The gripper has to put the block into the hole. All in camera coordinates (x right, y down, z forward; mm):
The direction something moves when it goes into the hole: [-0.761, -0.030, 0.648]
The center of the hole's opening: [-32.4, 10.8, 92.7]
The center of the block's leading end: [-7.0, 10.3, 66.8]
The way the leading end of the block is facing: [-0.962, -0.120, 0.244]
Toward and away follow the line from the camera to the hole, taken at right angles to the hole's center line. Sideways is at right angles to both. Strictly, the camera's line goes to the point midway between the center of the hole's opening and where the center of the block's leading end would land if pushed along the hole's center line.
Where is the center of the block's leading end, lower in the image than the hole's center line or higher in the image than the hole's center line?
Higher
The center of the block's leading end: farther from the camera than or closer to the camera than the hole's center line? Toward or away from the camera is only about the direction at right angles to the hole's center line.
Closer
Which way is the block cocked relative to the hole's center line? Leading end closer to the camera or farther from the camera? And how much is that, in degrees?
Closer, 27°
